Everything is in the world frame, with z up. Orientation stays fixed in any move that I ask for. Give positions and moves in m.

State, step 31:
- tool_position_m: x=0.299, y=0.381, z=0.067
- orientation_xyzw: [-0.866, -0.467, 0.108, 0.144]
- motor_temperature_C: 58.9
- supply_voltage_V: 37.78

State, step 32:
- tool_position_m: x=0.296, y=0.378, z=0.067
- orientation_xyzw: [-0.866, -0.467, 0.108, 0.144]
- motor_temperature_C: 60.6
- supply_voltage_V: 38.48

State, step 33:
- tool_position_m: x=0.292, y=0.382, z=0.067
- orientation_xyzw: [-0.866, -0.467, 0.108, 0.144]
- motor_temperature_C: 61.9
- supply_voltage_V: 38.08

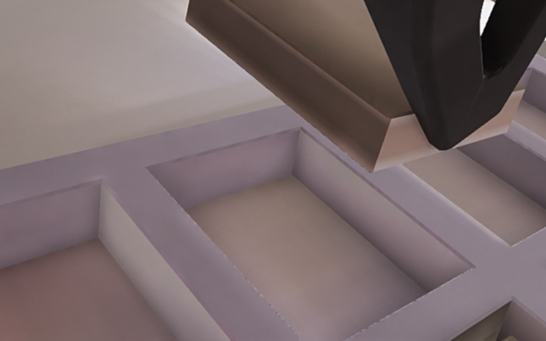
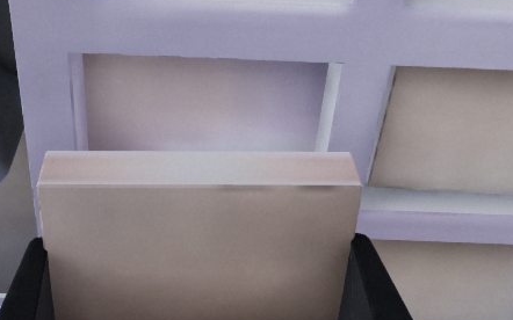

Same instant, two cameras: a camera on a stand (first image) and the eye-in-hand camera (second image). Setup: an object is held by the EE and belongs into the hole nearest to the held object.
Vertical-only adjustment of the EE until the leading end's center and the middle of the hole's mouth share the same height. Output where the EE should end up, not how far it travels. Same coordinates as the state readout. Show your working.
Now at x=0.292, y=0.382, z=0.067
Move by x=0.000, y=0.000, z=-0.032
x: 0.292 + 0.000 = 0.292
y: 0.382 + 0.000 = 0.382
z: 0.067 - 0.032 = 0.035
Answer: x=0.292, y=0.382, z=0.035
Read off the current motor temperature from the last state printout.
61.9 C
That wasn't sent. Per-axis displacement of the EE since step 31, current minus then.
x=-0.007, y=0.001, z=0.000
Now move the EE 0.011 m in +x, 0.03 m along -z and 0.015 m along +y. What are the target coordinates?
x=0.303, y=0.397, z=0.037
